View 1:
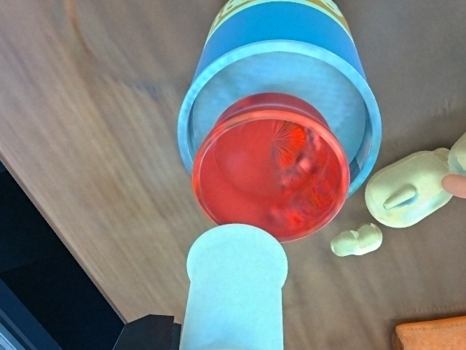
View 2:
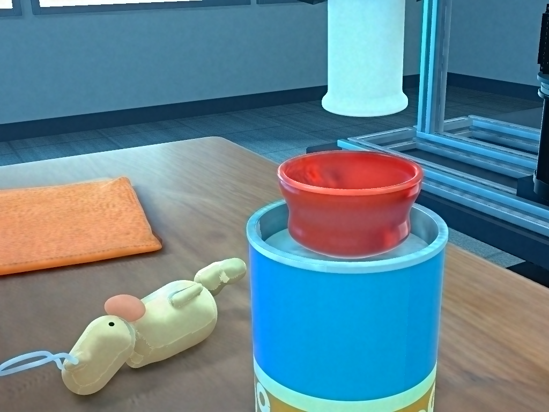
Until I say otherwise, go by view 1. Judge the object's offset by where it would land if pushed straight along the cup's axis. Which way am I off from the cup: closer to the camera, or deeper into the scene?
Deeper into the scene.

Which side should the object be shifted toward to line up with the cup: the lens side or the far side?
the lens side

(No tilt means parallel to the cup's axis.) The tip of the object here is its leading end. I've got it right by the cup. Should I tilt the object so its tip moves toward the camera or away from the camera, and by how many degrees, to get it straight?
Tip toward the camera, 4.3°

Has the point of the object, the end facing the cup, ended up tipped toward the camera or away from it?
Away from it

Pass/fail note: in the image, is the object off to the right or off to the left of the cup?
Off to the left

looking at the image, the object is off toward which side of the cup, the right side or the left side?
the left side

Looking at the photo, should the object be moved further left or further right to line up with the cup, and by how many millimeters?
Further right, 8.1 mm
